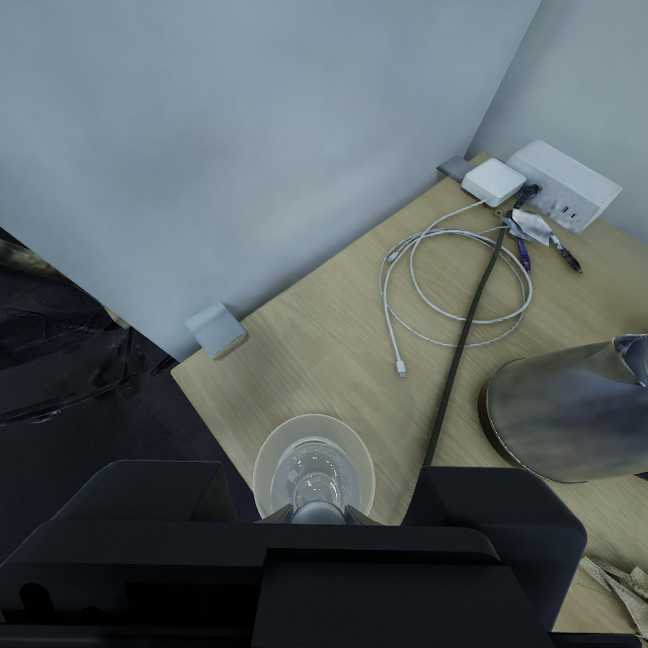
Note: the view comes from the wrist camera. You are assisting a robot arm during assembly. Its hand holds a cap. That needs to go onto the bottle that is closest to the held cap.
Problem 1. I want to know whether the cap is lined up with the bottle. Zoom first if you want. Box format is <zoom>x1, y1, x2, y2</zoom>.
<zoom>250, 430, 440, 620</zoom>
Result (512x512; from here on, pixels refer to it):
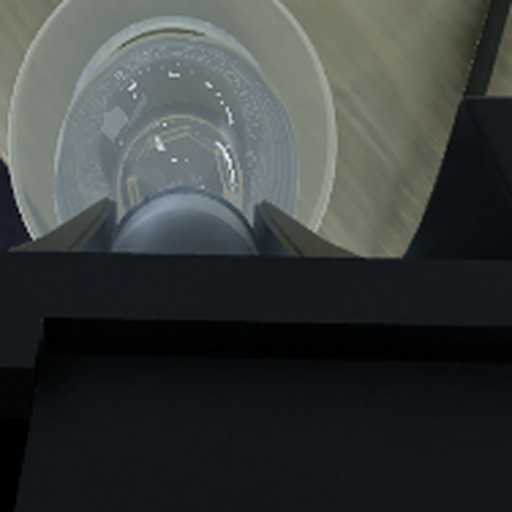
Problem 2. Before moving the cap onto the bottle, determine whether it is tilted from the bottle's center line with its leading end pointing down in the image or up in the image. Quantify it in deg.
Can't tell exactly from this view: somewhere between 12° up and 25° down. A closer look or another angle would help.
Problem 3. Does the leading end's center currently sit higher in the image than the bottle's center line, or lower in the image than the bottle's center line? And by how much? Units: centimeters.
Lower, 1.2 cm
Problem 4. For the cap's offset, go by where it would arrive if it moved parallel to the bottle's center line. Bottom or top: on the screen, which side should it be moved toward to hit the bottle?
top
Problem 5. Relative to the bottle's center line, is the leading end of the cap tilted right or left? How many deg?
Hard to tell from this view: somewhere between 22° left and 14° right. I'd look again from closer, or from another side.
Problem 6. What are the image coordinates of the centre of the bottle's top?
[181, 189]
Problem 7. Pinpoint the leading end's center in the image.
[183, 283]
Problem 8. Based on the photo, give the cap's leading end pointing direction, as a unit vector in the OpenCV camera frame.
[-0.01, 0.36, 0.93]
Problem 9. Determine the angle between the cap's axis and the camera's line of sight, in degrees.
15°
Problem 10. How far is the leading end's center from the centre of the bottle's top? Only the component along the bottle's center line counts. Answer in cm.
Can't tell exactly from nearly end-on: probably 0.7 to 2.6 cm. A look from the side would help.
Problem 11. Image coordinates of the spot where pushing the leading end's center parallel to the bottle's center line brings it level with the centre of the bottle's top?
[181, 259]
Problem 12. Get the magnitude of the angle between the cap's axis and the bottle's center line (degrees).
5°
